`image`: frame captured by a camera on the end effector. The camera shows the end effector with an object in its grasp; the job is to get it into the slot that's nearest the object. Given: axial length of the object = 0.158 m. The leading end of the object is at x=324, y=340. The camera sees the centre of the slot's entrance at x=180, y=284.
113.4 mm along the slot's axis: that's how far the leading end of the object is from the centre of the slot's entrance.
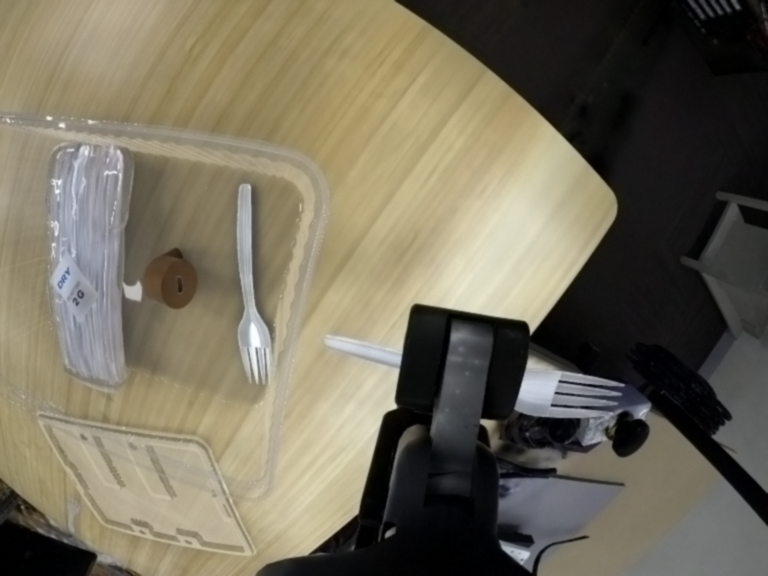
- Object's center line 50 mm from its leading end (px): x=413, y=361
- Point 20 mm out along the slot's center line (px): x=198, y=290
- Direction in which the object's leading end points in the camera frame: [-0.94, -0.16, 0.29]
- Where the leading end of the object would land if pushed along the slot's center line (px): x=185, y=299

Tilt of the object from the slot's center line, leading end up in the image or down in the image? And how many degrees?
Down, 1°

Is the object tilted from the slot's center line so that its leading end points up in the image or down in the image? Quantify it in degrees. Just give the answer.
Down, 1°

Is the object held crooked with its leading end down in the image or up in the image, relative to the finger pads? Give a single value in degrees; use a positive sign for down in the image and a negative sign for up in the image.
+3

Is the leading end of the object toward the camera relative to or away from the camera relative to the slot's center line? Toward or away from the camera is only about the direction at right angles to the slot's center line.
Away

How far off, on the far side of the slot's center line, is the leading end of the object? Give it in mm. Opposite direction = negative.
+9.2
